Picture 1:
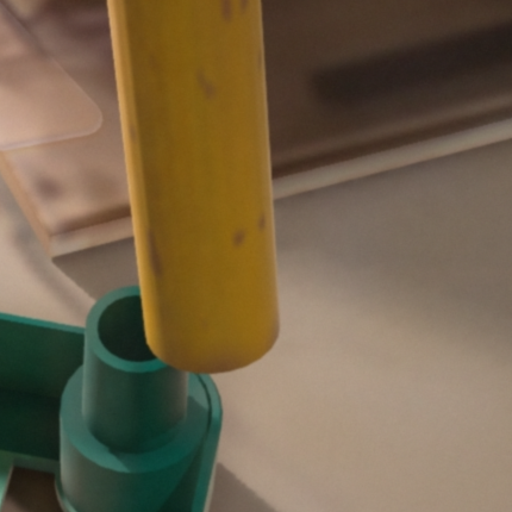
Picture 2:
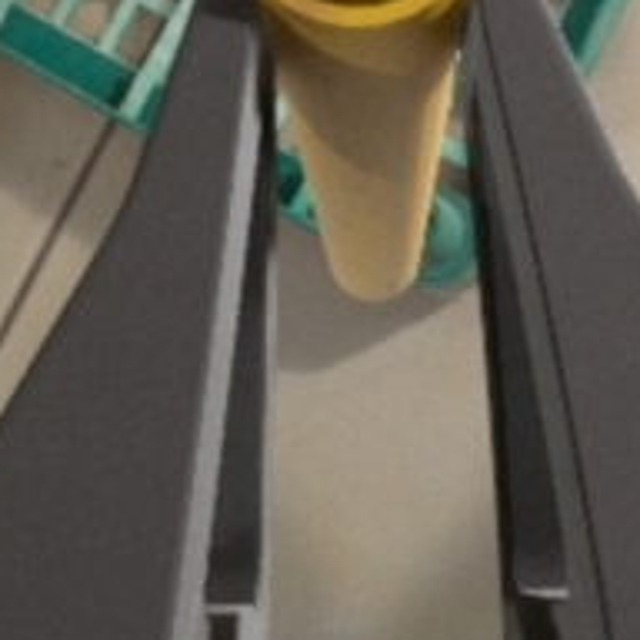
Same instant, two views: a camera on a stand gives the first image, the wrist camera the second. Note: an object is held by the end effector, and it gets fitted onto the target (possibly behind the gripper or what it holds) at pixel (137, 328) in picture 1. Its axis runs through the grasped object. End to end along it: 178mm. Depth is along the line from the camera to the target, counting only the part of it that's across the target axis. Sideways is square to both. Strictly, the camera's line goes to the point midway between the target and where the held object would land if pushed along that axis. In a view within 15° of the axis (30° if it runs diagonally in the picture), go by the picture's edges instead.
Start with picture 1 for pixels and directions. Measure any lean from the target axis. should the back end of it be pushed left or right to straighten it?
right

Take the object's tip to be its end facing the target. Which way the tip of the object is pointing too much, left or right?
It points too much to the right.

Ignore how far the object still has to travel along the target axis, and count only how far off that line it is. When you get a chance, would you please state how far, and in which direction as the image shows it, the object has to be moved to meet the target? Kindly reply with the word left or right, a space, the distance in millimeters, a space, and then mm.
left 11 mm

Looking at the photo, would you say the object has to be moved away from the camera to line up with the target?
Yes

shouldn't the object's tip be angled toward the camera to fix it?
no

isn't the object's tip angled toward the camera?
yes
